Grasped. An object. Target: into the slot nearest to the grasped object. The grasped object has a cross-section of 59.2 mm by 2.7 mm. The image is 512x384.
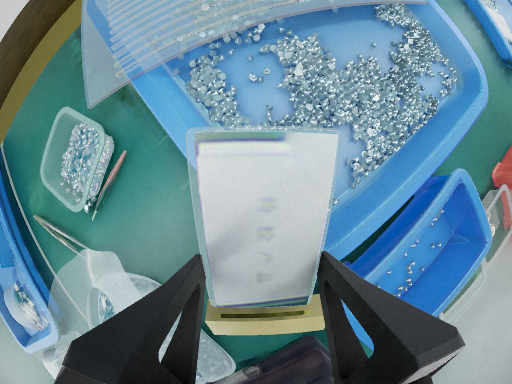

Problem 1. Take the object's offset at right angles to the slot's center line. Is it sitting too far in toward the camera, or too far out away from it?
Too far in toward the camera

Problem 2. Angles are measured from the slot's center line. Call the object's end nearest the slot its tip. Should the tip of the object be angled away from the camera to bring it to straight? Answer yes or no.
yes

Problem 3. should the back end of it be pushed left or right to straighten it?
left

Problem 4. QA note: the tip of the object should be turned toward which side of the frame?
Right
